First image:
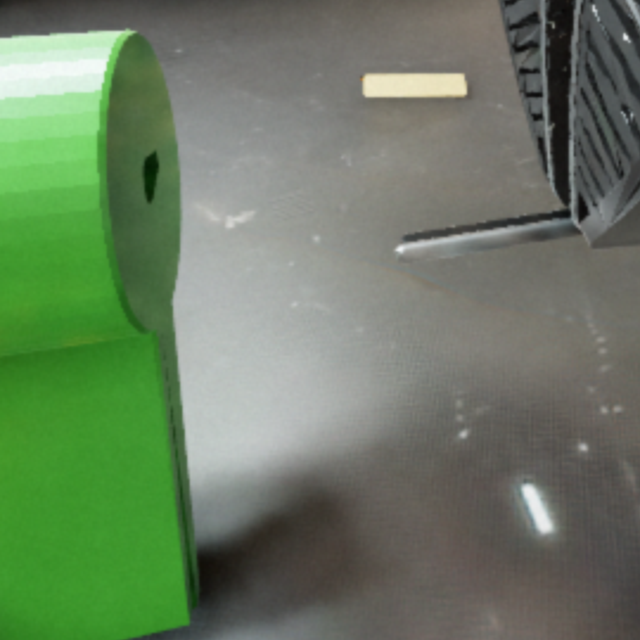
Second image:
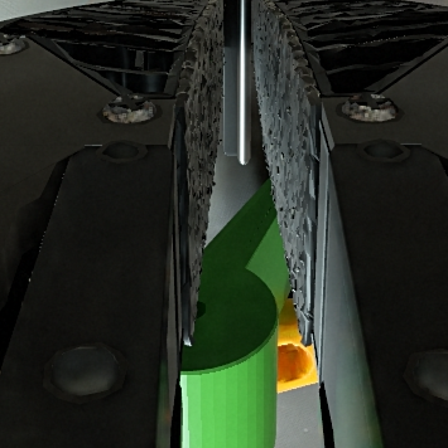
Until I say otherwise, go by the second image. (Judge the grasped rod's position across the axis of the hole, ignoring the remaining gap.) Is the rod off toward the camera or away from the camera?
away from the camera

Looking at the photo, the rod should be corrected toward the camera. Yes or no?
Yes

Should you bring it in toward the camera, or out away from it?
In toward the camera

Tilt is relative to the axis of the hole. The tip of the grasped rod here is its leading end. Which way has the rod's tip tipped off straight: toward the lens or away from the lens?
Away from the lens, by 2°.

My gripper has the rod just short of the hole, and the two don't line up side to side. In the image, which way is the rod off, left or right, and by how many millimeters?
Right, 10.2 mm
